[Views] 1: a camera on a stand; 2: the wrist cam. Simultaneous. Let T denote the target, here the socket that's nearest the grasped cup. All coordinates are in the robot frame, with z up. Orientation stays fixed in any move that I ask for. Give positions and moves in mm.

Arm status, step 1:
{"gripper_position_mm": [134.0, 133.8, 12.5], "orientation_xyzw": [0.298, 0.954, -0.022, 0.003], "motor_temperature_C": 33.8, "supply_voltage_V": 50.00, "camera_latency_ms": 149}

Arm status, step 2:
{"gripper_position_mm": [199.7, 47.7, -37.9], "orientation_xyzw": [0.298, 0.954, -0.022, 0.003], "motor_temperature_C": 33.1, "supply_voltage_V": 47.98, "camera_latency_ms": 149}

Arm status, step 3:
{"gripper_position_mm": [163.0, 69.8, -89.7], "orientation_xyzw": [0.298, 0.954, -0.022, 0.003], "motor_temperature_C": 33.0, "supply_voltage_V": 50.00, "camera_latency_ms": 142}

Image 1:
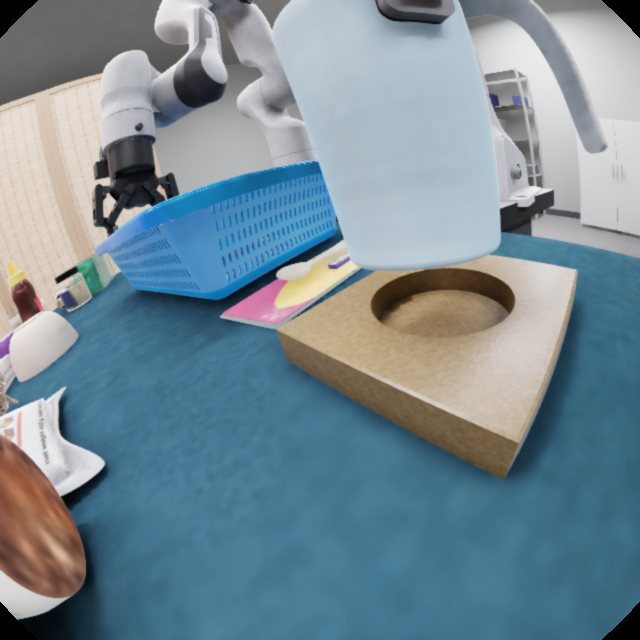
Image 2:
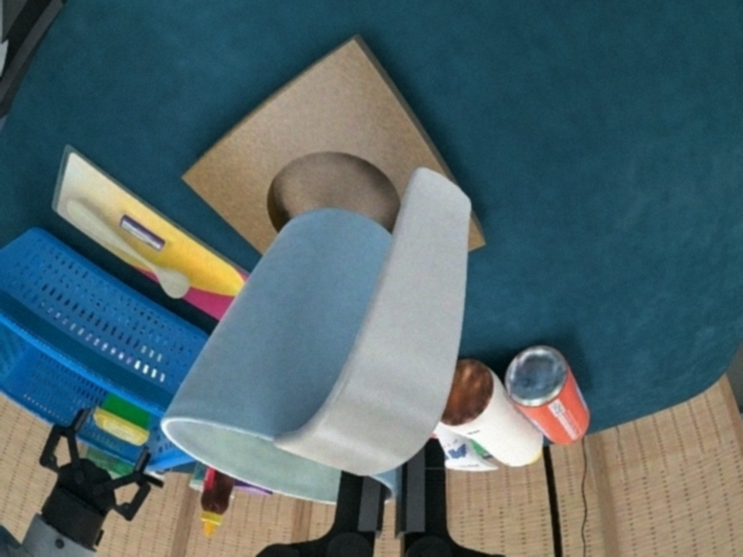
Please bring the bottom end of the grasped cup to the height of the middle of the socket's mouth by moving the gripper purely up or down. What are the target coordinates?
[163.0, 69.8, -115.7]
